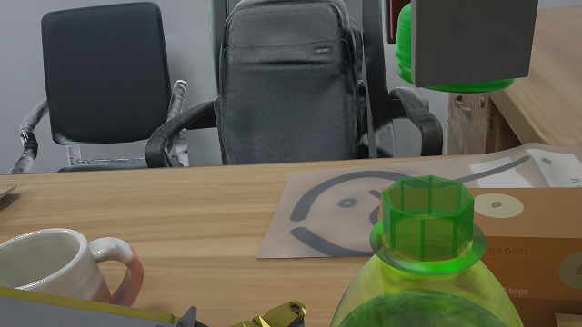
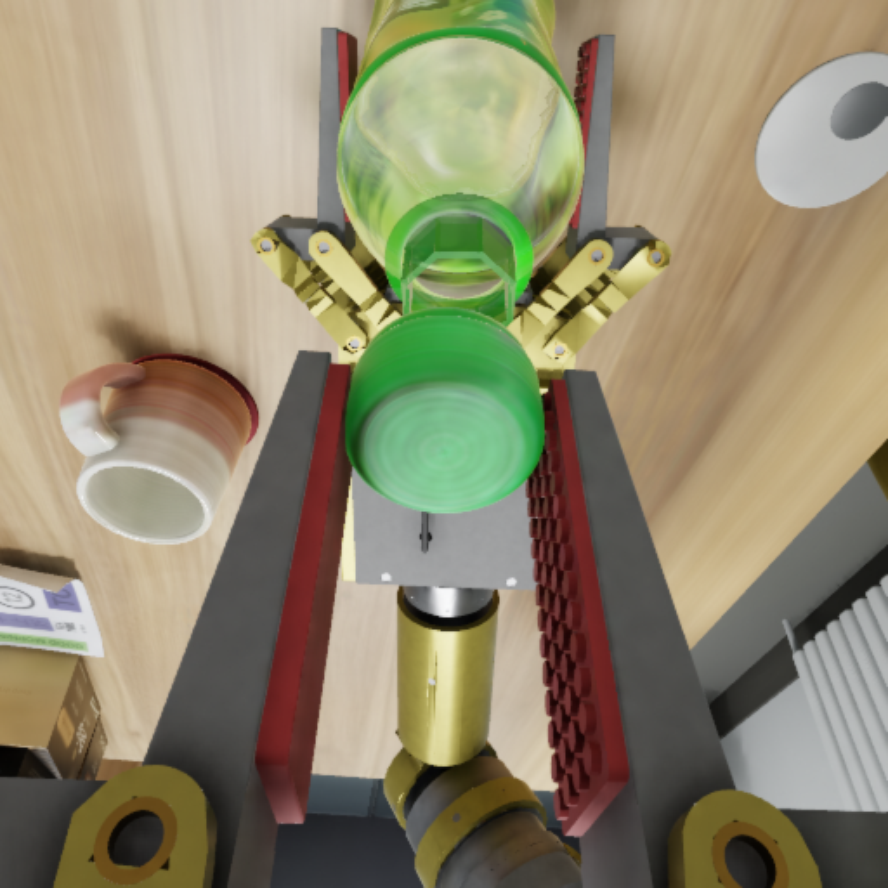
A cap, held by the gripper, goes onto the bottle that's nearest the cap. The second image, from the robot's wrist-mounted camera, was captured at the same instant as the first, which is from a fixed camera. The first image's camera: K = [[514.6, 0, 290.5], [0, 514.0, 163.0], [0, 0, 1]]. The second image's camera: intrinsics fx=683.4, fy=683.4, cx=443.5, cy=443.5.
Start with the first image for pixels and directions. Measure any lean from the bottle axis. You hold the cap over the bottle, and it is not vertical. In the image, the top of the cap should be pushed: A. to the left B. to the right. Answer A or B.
A

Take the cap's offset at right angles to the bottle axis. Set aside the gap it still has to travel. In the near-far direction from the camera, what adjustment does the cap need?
Move it nearer the camera.

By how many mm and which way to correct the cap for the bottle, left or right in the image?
6.2 mm left

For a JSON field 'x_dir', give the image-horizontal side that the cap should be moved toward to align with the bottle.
left
